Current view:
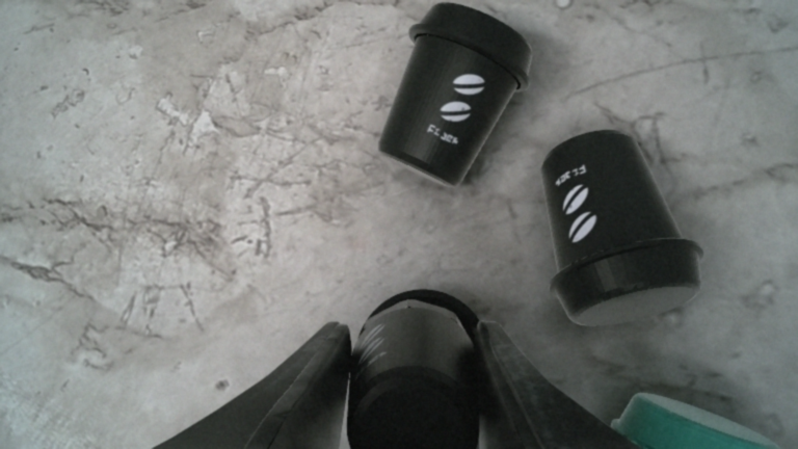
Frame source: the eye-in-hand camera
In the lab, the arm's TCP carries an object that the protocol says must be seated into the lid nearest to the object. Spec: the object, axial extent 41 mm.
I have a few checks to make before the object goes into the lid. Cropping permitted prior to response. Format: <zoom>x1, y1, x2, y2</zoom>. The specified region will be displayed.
<zoom>250, 169, 530, 449</zoom>
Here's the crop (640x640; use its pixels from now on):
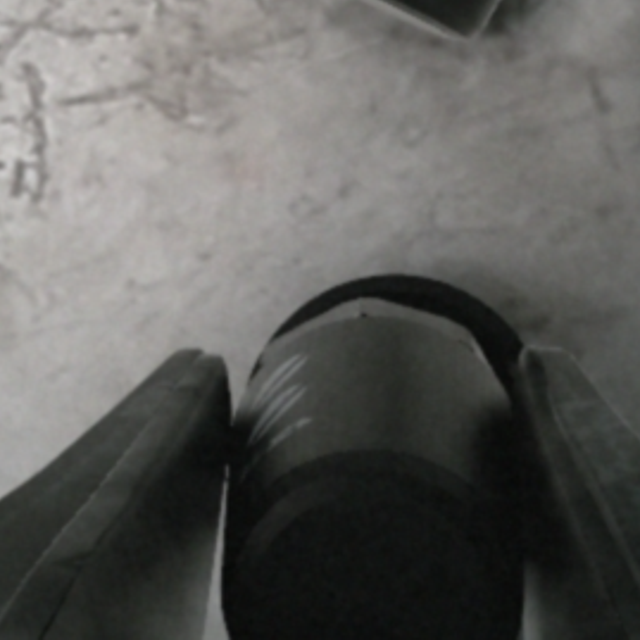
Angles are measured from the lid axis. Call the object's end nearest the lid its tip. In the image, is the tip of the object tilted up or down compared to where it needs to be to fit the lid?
up
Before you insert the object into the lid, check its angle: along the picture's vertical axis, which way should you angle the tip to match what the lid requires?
Down
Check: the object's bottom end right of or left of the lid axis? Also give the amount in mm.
left, 0.6 mm
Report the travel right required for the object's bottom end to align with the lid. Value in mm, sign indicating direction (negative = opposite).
0.6
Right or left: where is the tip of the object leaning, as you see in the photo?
left
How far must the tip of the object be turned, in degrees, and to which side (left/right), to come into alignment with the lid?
8.7 degrees, right
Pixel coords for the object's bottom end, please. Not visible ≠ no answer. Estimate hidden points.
(376, 430)
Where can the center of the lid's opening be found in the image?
(391, 432)
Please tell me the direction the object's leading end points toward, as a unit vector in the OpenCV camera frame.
[0.03, -0.15, 0.99]
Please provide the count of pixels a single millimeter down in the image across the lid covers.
8.9
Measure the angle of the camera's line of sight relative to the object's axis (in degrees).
20.4°
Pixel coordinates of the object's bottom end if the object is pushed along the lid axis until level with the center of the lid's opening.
(386, 432)
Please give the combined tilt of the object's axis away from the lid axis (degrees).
24.4°
